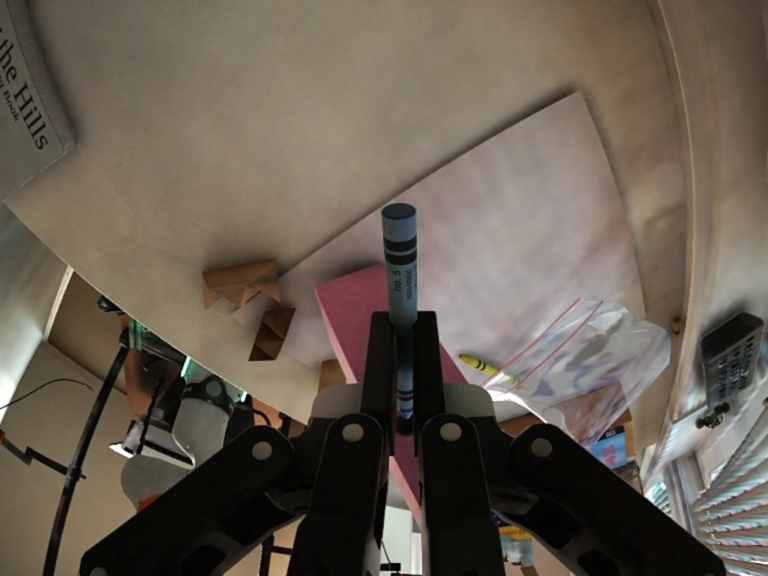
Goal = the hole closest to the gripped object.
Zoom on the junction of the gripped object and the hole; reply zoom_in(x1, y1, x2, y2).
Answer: zoom_in(360, 360, 460, 460)
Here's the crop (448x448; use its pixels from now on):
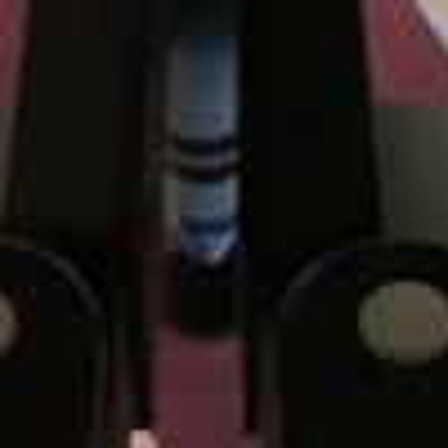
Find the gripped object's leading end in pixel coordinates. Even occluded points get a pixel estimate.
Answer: (208, 253)
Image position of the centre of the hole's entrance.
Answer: (207, 290)
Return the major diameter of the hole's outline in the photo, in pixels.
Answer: 92 px
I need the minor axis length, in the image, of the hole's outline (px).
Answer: 83 px
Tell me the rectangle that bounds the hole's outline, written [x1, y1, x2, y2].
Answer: [161, 249, 253, 332]
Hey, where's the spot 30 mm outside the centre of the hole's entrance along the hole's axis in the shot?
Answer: (202, 149)
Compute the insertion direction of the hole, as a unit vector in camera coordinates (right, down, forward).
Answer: [0.07, 0.70, 0.71]
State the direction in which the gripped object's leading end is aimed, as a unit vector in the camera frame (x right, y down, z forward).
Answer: [0.06, 0.77, 0.64]
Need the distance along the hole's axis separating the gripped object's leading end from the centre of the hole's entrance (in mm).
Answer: 9 mm
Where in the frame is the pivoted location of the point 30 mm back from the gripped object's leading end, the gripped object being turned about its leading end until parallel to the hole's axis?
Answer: (203, 93)
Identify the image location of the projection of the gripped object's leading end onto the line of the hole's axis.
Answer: (206, 251)
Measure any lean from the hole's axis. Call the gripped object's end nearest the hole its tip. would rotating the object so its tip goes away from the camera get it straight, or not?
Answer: yes
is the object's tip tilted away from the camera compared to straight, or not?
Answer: no
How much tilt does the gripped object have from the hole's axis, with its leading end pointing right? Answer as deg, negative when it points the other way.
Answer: 0
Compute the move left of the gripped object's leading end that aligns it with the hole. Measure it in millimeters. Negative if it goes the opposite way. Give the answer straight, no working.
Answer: 0
